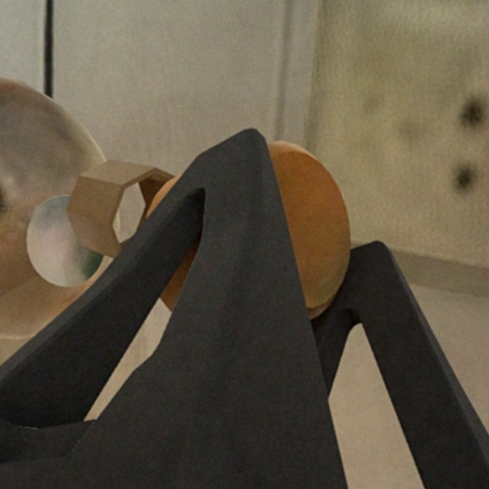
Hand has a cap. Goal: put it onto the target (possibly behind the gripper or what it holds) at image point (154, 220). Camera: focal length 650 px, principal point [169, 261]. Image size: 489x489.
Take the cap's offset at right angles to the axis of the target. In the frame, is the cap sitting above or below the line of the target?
Below
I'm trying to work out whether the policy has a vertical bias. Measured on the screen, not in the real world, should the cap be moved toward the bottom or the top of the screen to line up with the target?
Top
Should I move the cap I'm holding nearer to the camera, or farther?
I should move it farther.
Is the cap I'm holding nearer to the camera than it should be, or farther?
It's nearer than it should be.
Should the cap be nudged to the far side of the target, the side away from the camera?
Yes
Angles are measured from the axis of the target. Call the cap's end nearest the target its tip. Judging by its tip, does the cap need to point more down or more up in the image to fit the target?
up
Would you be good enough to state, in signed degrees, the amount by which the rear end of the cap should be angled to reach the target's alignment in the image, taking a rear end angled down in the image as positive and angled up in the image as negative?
+17.1°
